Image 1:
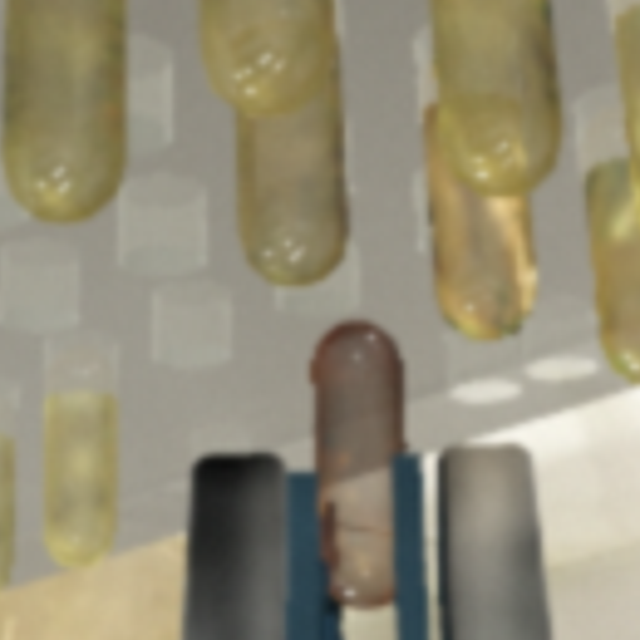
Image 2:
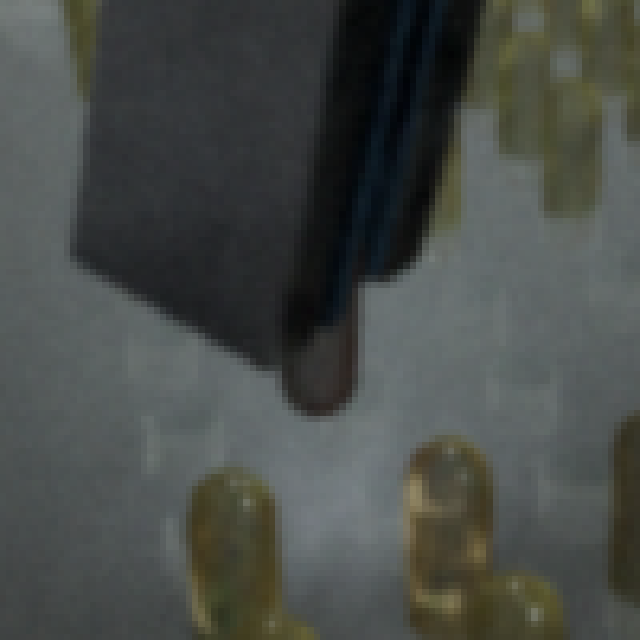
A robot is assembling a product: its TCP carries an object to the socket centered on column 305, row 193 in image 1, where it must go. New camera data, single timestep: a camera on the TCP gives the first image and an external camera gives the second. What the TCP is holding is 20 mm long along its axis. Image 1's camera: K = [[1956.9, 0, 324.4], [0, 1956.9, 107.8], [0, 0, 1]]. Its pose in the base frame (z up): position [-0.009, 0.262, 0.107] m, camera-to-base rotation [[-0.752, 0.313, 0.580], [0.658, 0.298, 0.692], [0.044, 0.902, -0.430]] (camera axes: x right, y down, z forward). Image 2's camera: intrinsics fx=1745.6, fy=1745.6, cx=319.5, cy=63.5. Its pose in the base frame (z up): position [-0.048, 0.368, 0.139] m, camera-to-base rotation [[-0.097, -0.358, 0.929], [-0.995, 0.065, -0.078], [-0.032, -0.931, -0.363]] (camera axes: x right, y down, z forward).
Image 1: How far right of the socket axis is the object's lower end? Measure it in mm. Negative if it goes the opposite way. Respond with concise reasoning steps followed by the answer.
Leading end at (355, 323), socket at (305, 193)
Gap along the axis ≈ 7.5 mm
Pushed straight in, it lands at (349, 222)
Its miss has a component of 43.1 px right
Scale that way ≈ 14.61 px/mm
Offset = 43.1 / 14.61 = 3.0 mm
So: +3.0
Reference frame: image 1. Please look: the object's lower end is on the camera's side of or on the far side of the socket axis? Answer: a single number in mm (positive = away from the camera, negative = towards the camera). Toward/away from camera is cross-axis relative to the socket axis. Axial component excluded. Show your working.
Image 1: leading end at (355, 323), socket at (305, 193)
Image 2: leading end at (317, 410), socket at (397, 492)
Let g be the gap along the axis, d the offset away from image 1's camera, and s the offset to the right in image 1
s ≈ 2.9 mm
In image 1 it looks 9.0 mm out along the axis: 0.92 g + 0.39 d = 9.0
In image 2 it looks -6.2 mm across the axis (right is positive): -0.84 d - 0.54 s = -6.2
Solving: g = 7.4 mm, d = 5.5 mm
So: +5.5
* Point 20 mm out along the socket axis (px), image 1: (317, 487)
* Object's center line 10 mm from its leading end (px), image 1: (361, 465)
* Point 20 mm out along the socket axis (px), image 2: (393, 271)
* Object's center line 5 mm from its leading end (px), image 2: (319, 356)
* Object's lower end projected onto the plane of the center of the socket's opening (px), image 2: (320, 489)
